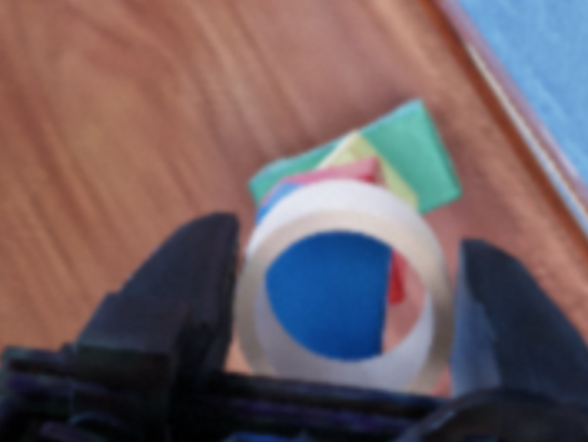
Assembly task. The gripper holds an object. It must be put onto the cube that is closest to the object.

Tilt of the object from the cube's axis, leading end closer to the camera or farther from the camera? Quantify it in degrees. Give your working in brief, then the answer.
Leading end at (345, 280)
10 mm back along its center line: (344, 305)
If it were straight, that would be at (340, 297)
The difference has a component of 6.8 px farther from the camera
At about 5.49 px/mm, that's 6.8 / 5.49 = 1.2 mm
Its tail end leans asin(1.2 / 10) = 7° that way, so its leading end points closer to the camera
=> 7° closer
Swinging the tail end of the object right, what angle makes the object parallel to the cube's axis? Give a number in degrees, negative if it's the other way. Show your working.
Leading end at (345, 280)
10 mm back along its center line: (344, 305)
If it were straight, that would be at (340, 297)
The difference has a component of 6.0 px right
At about 5.44 px/mm, that's 6.0 / 5.44 = 1.1 mm
Its tail end leans asin(1.1 / 10) = 6° that way, so its leading end points left
=> -6
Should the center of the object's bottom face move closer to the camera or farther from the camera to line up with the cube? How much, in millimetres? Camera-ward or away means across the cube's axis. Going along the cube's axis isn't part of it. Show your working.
Leading end at (345, 280), cube at (317, 292)
Gap along the axis ≈ 6.7 mm
Pushed straight on, it lands at (348, 270)
Its miss has a component of 32.1 px closer to the camera
Scale that way ≈ 4.95 px/mm
Offset = 32.1 / 4.95 = 6.5 mm
=> 6.5 mm farther
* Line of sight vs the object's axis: 26°
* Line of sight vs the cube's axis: 19°
